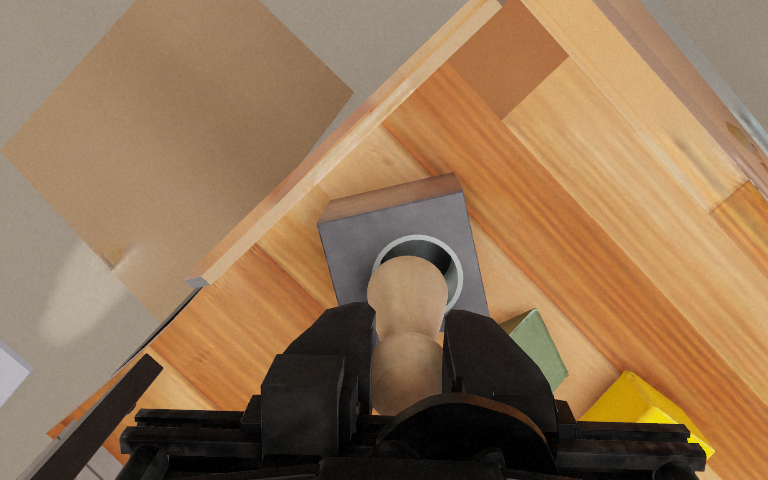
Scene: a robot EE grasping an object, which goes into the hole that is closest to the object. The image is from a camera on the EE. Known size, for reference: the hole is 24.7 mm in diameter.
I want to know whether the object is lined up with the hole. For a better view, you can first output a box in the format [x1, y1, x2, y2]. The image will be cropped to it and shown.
[290, 170, 540, 420]
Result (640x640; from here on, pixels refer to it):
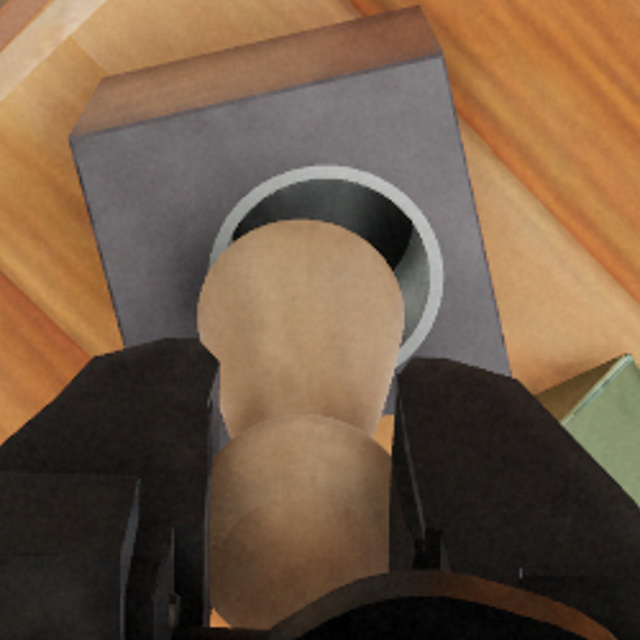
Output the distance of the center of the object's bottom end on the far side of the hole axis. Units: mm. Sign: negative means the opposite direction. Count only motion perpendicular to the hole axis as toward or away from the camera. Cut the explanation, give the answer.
2.3
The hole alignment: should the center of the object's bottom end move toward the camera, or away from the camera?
Toward
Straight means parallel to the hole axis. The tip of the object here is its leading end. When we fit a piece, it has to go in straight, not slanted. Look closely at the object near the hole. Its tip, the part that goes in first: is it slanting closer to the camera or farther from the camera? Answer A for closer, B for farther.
A
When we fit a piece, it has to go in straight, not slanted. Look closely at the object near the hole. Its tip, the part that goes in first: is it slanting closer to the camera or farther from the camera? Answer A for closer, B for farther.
A
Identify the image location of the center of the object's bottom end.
(300, 316)
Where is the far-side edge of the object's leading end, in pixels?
(304, 411)
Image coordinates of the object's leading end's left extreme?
(197, 320)
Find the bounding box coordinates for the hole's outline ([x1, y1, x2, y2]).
[221, 178, 430, 377]
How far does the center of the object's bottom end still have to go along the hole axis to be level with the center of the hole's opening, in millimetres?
6.7 mm
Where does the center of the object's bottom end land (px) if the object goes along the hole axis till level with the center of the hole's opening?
(300, 298)
